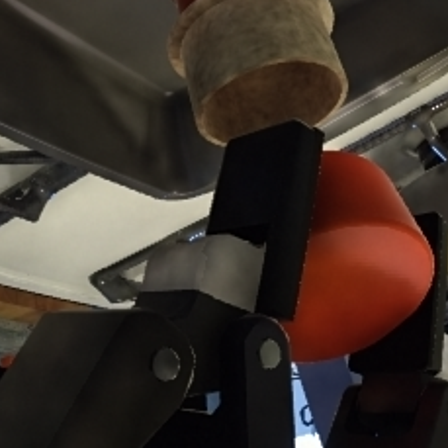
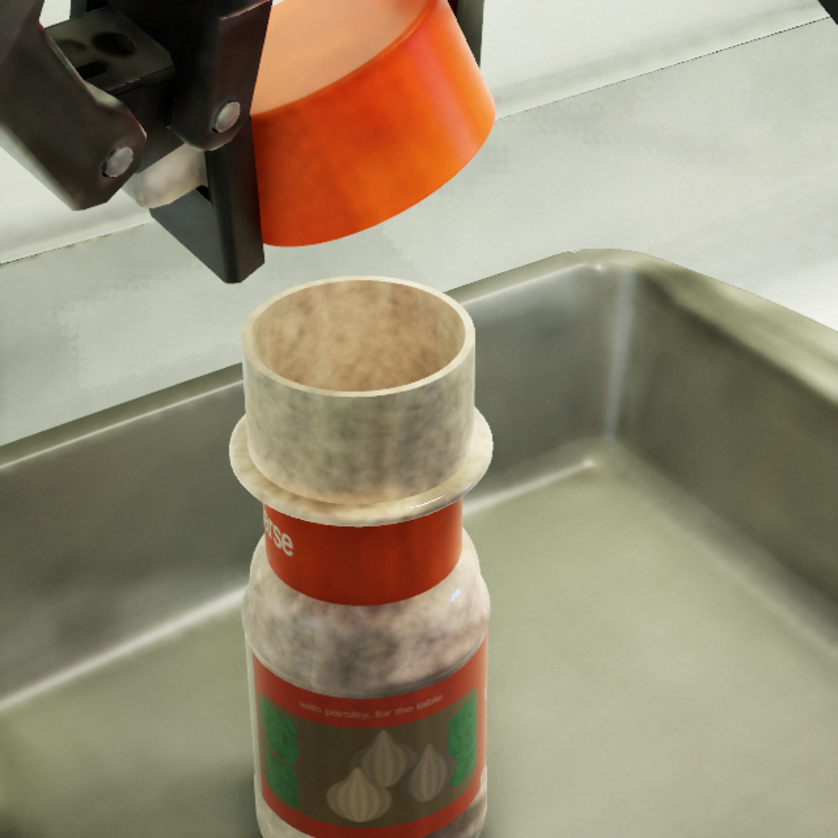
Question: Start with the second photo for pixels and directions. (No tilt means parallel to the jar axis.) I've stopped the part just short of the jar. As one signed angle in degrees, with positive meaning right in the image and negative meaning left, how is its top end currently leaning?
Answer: -23.8°
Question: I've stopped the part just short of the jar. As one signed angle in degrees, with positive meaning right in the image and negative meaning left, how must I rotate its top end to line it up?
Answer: 23.8°
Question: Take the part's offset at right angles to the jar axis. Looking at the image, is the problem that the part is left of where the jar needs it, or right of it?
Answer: It's right of it.
